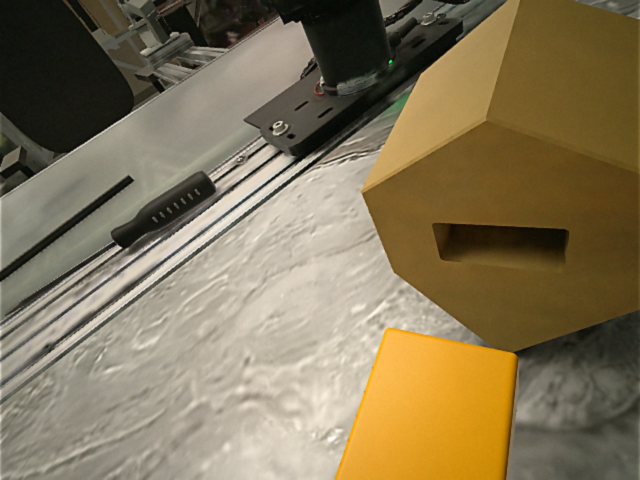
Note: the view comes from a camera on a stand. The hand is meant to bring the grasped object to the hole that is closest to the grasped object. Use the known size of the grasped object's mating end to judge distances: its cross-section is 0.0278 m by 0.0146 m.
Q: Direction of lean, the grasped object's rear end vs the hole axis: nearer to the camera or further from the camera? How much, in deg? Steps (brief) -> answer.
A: Leading end at (449, 352)
20 mm back along its center line: (429, 444)
If it were straight, that would be at (427, 444)
The difference has a component of 0.3 px nearer to the camera
At about 0.94 px/mm, that's 0.3 / 0.94 = 0.3 mm
Its rear end leans asin(0.3 / 20) = 1° that way, so its leading end points further from the camera
Final answer: Nearer, 1°
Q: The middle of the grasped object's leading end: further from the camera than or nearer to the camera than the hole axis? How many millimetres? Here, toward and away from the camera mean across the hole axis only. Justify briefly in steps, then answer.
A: Leading end at (449, 352), hole at (495, 247)
Gap along the axis ≈ 26.9 mm
Pushed straight in, it lands at (472, 260)
Its miss has a component of 17.6 px further from the camera
Scale that way ≈ 2.37 px/mm
Offset = 17.6 / 2.37 = 7.4 mm
Final answer: Further, 7.4 mm
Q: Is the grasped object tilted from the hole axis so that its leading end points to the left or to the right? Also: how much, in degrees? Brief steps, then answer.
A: Leading end at (449, 352)
20 mm back along its center line: (429, 444)
If it were straight, that would be at (427, 444)
The difference has a component of 2.2 px to the right
At about 5.57 px/mm, that's 2.2 / 5.57 = 0.4 mm
Its rear end leans asin(0.4 / 20) = 1° that way, so its leading end points to the left
Final answer: Left, 1°
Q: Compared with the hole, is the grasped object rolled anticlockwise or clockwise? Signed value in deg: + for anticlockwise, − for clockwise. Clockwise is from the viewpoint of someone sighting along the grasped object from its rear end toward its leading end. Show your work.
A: Across its leading end, its midline runs from (392, 339) to (519, 367)
Matched to the hole, that would run from (392, 339) to (519, 367)
So it's rolled about 0°
Final answer: 0
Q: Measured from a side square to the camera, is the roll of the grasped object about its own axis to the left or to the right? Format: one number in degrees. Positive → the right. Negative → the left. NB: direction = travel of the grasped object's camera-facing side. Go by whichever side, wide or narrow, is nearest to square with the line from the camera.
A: -12
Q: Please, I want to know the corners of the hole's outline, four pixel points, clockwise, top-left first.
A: (431, 222), (570, 229), (563, 273), (440, 260)
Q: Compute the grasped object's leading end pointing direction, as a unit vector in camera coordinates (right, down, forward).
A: [0.40, -0.75, 0.53]
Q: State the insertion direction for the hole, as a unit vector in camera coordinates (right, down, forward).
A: [0.41, -0.75, 0.51]
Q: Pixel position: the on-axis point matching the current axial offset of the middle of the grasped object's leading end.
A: (475, 345)
